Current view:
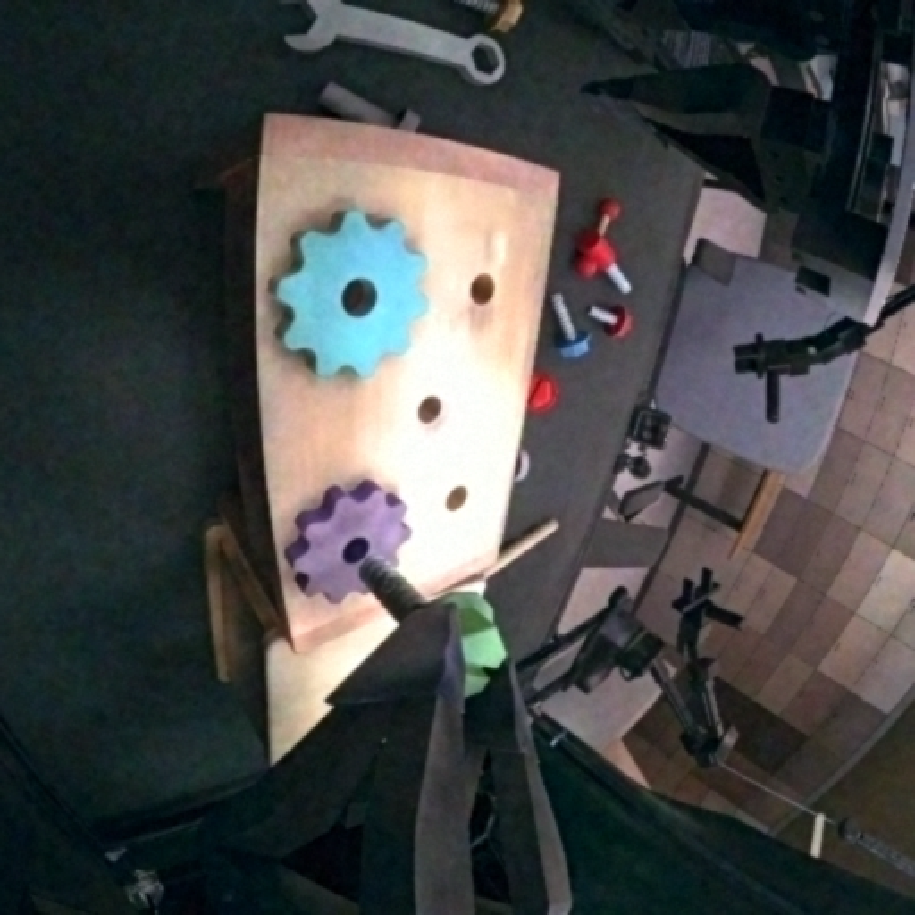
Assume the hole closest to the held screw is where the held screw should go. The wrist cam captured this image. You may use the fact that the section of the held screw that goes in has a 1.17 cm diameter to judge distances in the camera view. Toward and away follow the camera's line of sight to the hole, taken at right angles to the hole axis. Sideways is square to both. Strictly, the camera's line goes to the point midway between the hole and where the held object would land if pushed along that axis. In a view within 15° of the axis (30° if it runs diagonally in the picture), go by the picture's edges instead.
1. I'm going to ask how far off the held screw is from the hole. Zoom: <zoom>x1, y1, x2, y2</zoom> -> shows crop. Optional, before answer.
<zoom>280, 510, 460, 690</zoom>
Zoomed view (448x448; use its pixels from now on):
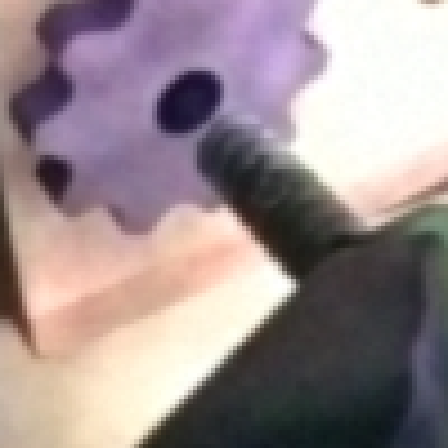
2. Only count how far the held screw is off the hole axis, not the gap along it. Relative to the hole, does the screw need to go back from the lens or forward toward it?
Back from the lens, 6.7 mm.
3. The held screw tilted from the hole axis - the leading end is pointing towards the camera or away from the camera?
Away
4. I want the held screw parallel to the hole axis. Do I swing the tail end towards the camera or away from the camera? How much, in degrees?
Away, 11 degrees
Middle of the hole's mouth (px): (189, 103)
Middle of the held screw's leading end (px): (228, 142)
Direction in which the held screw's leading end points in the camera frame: [-0.57, -0.29, 0.77]
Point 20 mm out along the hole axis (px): (259, 177)
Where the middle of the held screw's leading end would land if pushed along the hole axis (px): (170, 79)
